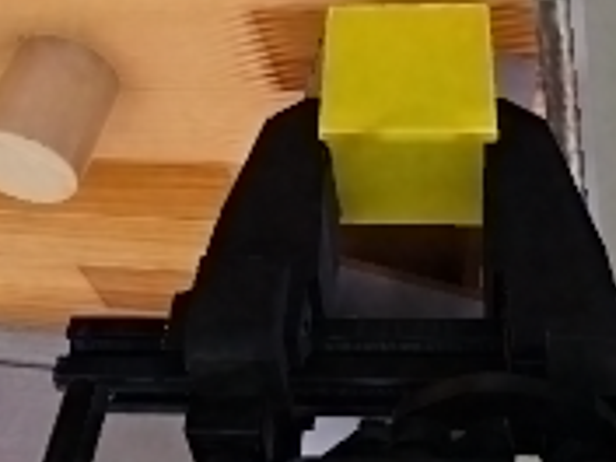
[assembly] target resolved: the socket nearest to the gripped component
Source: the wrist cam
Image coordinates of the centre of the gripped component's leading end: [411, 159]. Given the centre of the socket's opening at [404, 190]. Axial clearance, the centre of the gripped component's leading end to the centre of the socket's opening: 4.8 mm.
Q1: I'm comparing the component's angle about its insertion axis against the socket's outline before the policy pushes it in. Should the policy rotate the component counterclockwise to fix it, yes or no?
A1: No.
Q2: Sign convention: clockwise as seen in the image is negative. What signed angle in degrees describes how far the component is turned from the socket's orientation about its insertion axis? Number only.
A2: 8
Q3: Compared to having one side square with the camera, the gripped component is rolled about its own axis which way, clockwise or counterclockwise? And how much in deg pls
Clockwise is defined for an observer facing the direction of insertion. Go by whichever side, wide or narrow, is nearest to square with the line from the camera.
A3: 3° clockwise
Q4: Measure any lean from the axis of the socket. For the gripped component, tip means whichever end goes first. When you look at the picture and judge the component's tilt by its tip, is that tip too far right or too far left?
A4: The tip is too far right.
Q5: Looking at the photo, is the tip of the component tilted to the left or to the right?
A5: To the right.
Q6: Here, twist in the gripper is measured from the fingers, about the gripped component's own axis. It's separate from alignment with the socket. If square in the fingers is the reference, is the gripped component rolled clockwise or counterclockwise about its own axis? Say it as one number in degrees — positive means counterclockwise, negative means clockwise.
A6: 0
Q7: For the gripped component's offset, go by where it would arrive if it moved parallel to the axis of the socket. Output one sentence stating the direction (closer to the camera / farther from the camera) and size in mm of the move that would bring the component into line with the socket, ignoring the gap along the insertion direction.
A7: Move it 4.0 mm closer to the camera.
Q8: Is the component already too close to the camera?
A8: No
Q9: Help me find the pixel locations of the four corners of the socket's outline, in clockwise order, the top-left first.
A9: [338, 102], [493, 141], [479, 290], [303, 246]
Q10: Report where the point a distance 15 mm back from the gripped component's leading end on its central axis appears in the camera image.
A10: [408, 111]
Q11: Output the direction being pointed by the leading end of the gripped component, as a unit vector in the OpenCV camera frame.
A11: [0.08, 0.71, 0.70]
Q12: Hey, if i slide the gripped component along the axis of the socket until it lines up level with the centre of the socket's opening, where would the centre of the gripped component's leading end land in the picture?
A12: [406, 172]
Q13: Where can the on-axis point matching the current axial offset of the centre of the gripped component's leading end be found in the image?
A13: [409, 177]
